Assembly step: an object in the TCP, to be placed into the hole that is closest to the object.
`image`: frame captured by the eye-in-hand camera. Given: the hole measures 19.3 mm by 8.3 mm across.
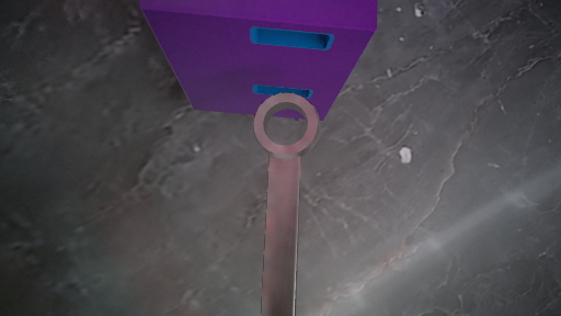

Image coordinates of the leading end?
[287, 94]
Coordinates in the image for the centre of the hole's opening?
[291, 39]
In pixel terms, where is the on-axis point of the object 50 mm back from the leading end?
[279, 295]
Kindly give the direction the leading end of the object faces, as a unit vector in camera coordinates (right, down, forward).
[0.04, -0.98, 0.17]
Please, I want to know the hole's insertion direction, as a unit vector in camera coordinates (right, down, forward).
[0.07, -0.98, 0.18]
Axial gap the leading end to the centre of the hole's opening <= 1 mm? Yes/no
No
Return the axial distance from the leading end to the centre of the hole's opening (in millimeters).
14.6 mm
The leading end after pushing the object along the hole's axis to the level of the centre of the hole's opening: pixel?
[291, 42]
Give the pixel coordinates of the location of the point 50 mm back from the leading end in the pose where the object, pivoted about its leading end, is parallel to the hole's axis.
[272, 295]
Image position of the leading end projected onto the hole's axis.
[287, 92]
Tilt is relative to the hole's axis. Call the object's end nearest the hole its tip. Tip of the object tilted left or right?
Left
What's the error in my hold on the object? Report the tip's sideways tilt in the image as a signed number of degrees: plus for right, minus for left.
-1.8°
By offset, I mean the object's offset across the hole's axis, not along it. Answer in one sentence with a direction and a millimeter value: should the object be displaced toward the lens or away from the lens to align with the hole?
It should be displaced 1.8 mm toward the lens.
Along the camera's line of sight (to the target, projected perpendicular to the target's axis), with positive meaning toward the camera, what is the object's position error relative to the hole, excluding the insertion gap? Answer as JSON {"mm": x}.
{"mm": -1.8}
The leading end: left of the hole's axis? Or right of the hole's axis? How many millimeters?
Right, 0.2 mm
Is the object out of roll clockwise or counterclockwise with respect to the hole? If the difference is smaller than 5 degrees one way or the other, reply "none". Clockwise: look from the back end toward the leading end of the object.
Counterclockwise
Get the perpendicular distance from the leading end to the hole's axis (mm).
1.8 mm
